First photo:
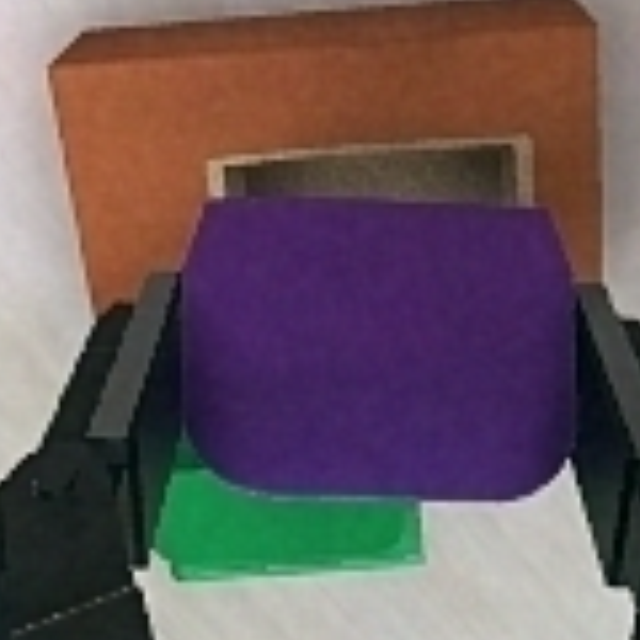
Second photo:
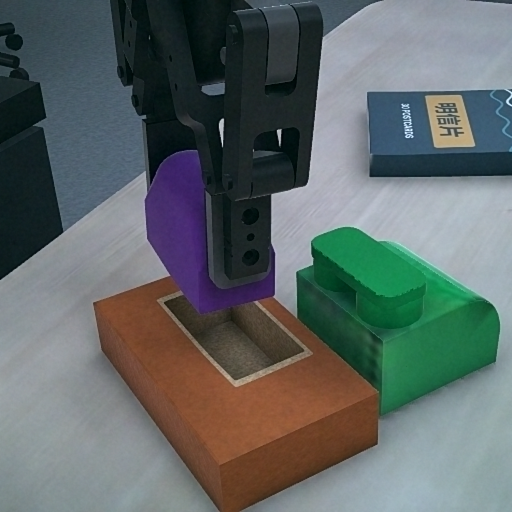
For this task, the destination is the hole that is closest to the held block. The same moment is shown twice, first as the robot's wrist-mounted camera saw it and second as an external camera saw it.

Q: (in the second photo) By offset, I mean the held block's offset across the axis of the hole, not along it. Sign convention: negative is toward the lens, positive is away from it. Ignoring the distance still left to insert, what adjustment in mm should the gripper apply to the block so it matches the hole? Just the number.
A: 3.1
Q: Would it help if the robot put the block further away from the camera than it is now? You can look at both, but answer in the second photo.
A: Yes
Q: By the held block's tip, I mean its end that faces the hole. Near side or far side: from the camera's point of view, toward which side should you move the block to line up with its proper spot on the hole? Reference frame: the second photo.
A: Far side
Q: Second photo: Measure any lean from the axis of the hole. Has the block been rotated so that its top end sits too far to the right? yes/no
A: yes
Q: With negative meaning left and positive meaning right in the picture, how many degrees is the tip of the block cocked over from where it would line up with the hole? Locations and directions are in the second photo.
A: -4°
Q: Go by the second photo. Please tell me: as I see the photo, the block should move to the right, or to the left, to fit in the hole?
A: To the right
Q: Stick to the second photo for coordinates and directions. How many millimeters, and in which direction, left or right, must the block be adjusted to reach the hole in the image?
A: 7.4 mm, right
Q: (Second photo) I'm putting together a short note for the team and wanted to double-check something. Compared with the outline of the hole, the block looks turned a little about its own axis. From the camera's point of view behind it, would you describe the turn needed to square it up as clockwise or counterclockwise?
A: Counterclockwise
